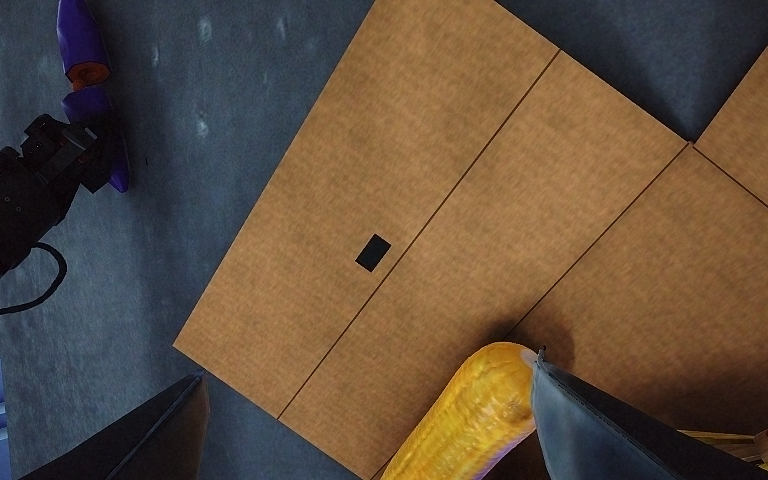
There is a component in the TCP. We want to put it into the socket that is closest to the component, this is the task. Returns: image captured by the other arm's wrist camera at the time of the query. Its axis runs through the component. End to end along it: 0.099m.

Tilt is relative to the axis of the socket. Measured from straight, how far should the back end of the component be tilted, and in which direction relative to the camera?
9°, toward the camera
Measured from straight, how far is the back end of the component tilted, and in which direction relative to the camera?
9°, away from the camera
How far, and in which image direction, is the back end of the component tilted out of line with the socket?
9° to the right
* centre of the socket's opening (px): (89, 73)
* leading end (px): (77, 80)
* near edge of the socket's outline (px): (87, 67)
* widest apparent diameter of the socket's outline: 22 px
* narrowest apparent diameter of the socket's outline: 12 px
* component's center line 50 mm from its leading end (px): (100, 136)
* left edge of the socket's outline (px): (78, 74)
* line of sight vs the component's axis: 66 degrees
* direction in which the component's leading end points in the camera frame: [-0.41, -0.91, 0.04]
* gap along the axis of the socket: 3 mm
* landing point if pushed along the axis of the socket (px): (76, 77)
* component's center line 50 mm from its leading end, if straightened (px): (90, 134)
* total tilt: 12 degrees
